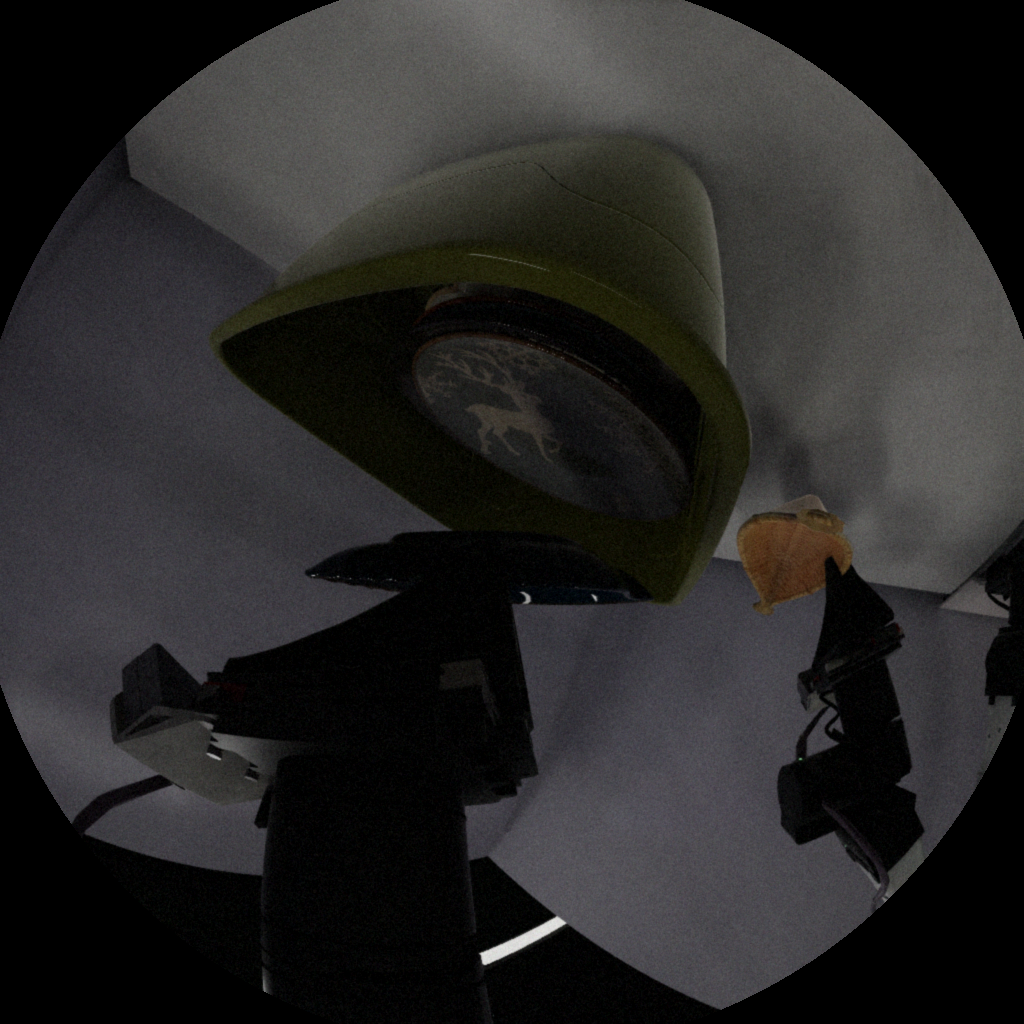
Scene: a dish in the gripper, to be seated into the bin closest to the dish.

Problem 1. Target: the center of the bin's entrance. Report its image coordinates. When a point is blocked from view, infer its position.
(492, 512)
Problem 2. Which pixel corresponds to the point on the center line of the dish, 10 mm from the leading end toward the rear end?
(506, 564)
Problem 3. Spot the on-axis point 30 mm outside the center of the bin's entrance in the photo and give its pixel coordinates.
(475, 552)
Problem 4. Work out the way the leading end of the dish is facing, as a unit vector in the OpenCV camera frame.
[0.04, -0.96, 0.29]
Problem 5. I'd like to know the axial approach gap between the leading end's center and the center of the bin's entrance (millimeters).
21 mm
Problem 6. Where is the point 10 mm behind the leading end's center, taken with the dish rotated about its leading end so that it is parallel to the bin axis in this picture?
(500, 563)
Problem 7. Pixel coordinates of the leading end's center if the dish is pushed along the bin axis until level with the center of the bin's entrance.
(519, 519)
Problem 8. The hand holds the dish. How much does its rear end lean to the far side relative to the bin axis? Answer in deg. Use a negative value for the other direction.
-5
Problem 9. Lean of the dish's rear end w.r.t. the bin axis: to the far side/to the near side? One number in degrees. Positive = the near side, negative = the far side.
+5
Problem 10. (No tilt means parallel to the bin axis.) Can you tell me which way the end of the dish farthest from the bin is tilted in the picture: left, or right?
Right
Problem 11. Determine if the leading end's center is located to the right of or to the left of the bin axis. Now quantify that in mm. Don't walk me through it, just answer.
Right, 18 mm
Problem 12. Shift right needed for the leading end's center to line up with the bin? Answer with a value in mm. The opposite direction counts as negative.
-18
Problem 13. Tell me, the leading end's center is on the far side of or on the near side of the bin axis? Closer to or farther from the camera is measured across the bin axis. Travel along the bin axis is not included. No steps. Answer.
Near side
